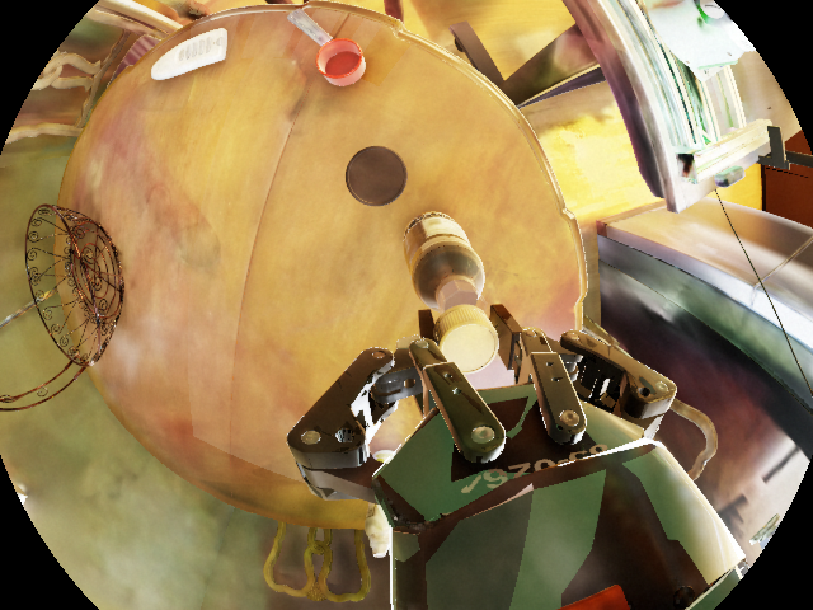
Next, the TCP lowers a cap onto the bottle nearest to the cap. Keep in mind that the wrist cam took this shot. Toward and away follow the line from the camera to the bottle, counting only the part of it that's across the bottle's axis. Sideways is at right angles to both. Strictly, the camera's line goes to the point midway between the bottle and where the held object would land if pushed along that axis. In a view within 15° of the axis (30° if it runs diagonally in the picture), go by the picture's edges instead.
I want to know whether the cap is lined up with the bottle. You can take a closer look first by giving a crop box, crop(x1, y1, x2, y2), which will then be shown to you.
crop(390, 280, 520, 410)
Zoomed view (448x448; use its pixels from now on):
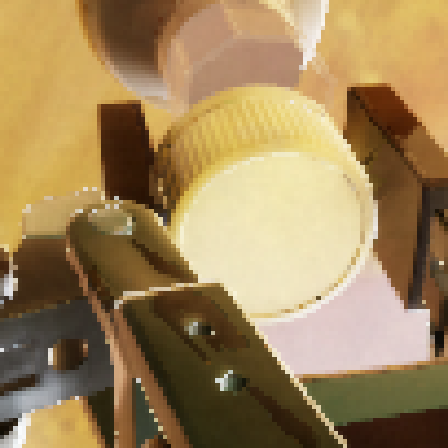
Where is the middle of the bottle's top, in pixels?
[256, 105]
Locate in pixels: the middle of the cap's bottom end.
[249, 178]
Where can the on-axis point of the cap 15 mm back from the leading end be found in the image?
[267, 225]
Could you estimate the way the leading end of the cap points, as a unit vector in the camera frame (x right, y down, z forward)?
[-0.03, -0.39, 0.92]
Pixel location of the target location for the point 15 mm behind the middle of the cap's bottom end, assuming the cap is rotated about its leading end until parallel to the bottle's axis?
[266, 226]
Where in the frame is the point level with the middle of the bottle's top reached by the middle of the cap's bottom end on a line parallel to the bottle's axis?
[240, 155]
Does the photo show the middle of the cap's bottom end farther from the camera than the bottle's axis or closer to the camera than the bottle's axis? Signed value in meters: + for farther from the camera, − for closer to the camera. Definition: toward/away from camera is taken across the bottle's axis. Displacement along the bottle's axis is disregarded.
0.0076
